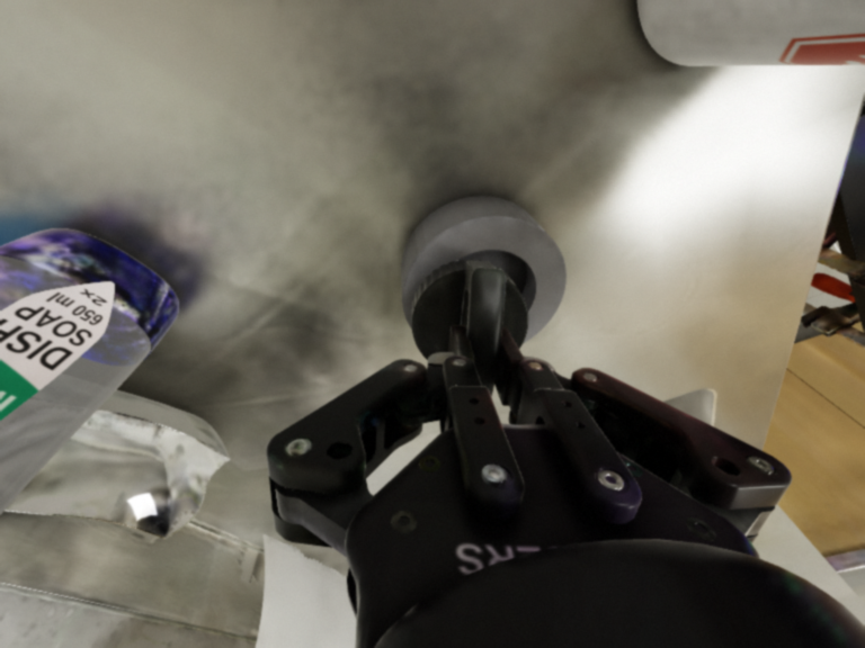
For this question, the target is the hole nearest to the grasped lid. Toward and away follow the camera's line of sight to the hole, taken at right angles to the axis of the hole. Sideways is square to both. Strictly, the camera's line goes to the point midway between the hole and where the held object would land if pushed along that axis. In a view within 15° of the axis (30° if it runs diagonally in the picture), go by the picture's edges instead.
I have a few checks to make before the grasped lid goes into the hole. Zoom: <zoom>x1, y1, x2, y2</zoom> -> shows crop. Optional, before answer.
<zoom>330, 190, 590, 450</zoom>
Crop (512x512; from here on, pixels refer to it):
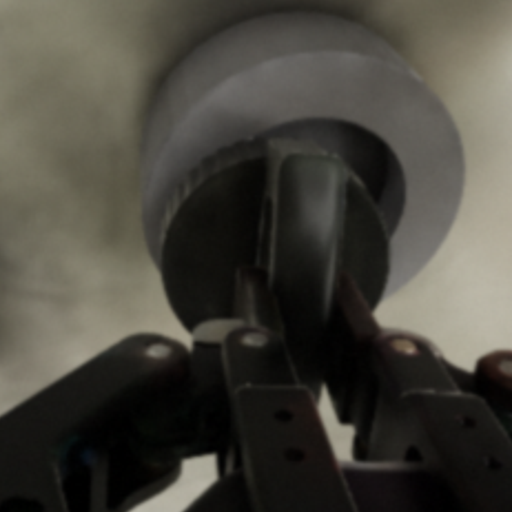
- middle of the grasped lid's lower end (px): (267, 241)
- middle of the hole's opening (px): (304, 212)
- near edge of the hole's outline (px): (276, 125)
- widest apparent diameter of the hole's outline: 207 px
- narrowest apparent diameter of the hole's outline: 167 px
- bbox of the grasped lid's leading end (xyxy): [161, 135, 374, 334]
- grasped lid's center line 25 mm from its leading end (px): (277, 273)
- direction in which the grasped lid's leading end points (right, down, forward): [-0.02, -0.40, 0.91]
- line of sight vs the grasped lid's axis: 23 degrees
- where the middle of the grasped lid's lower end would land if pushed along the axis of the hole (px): (259, 214)
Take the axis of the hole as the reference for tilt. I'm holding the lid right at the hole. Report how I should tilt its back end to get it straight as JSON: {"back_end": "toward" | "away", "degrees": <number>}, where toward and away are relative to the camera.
{"back_end": "away", "degrees": 14}
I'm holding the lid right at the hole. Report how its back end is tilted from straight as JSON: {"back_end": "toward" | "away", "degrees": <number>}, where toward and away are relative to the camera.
{"back_end": "toward", "degrees": 14}
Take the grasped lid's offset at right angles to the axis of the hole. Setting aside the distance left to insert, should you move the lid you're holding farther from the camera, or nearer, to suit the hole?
Farther
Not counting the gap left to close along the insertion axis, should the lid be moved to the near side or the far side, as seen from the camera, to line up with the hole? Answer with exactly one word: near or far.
far
